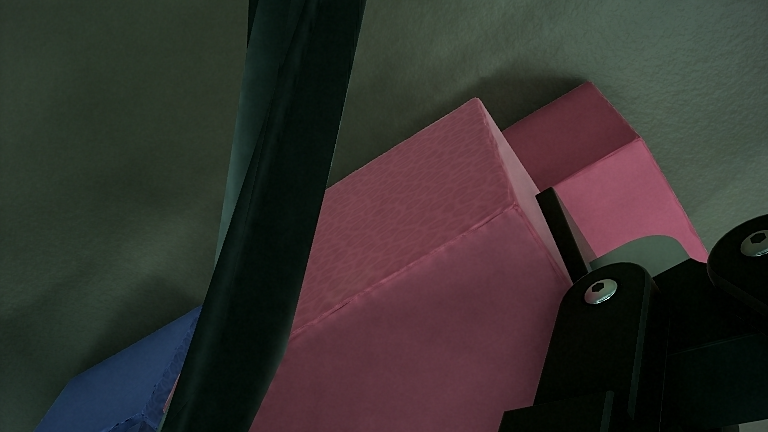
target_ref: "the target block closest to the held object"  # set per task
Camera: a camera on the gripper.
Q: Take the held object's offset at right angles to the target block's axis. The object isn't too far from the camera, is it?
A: No, it isn't.
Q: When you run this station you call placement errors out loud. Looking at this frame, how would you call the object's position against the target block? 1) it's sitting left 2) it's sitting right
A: 1
